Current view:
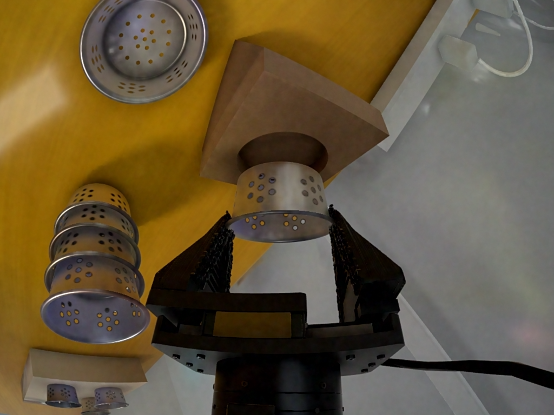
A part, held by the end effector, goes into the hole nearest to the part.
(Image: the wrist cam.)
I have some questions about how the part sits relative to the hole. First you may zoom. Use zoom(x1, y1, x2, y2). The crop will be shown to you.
zoom(200, 100, 380, 280)
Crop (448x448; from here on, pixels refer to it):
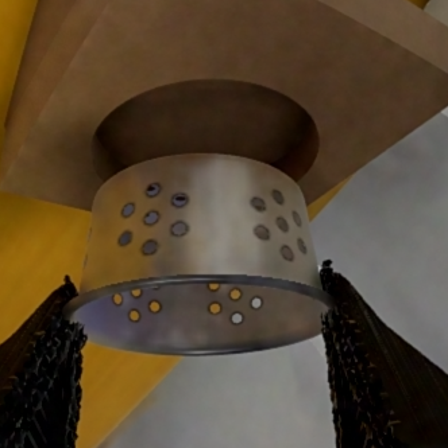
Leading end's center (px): [198, 203]
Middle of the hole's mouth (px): [205, 155]
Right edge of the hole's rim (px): [318, 149]
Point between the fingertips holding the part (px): [200, 290]
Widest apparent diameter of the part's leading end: 208 px
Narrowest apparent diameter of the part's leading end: 93 px
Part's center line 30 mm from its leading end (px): [200, 304]
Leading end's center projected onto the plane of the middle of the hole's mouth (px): [196, 164]
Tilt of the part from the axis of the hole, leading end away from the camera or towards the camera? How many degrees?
Towards, 4.7°
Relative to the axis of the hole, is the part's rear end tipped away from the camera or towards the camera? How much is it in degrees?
Away, 4.7°
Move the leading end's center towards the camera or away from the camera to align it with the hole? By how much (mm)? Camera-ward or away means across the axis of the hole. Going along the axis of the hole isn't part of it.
Towards, 5 mm
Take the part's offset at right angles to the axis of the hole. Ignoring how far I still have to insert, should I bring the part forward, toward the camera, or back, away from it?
I should bring it forward.
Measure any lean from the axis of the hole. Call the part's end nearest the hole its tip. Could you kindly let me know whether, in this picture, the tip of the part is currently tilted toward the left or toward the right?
The tip is tilted toward the right.
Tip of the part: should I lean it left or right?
Left.
